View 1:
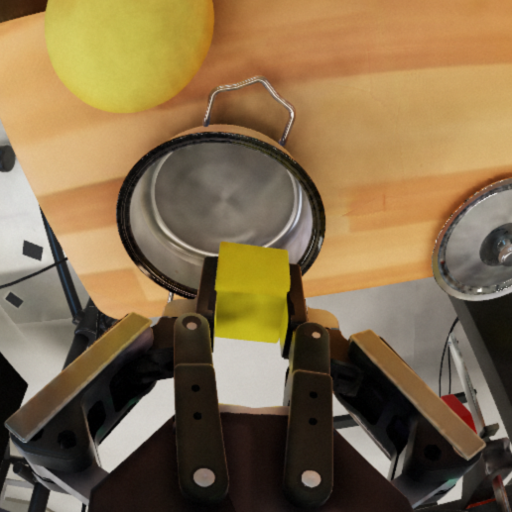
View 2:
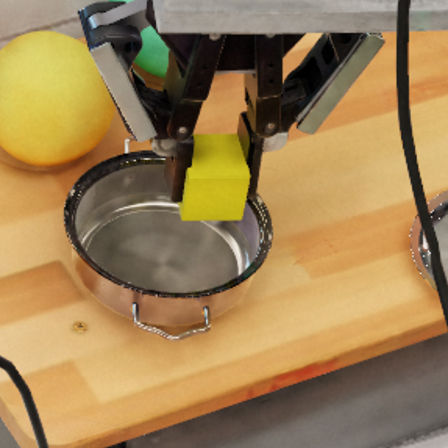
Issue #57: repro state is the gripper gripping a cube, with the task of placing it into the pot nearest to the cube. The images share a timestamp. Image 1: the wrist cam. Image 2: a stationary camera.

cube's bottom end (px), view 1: (249, 269)
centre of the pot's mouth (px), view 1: (219, 231)
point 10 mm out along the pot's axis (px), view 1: (217, 244)
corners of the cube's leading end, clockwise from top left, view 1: (220, 239), (288, 249), (275, 295), (214, 288)
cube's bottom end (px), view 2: (207, 199)
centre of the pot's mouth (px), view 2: (168, 221)
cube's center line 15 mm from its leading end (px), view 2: (211, 176)
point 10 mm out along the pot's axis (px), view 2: (171, 206)
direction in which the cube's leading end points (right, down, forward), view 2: [-0.12, 0.67, 0.73]
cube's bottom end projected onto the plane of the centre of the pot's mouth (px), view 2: (202, 228)
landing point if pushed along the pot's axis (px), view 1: (250, 243)
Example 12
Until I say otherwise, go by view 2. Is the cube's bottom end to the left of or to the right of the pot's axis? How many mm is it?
16.3 mm right
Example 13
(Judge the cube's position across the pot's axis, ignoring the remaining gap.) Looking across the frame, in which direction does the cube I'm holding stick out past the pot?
To the right.
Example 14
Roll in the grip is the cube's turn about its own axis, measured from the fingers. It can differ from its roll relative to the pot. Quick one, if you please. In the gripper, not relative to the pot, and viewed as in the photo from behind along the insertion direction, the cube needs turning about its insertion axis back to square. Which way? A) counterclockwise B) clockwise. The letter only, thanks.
A
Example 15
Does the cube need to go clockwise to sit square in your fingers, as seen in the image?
No
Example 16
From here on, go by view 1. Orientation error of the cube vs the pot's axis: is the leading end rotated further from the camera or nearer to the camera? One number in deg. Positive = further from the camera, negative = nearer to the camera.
-1
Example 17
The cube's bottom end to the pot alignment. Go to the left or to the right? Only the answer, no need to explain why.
left
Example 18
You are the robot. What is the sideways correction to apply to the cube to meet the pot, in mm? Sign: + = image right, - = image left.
-15.4 mm
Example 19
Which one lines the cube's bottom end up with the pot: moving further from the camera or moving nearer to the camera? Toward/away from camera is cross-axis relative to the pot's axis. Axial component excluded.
nearer
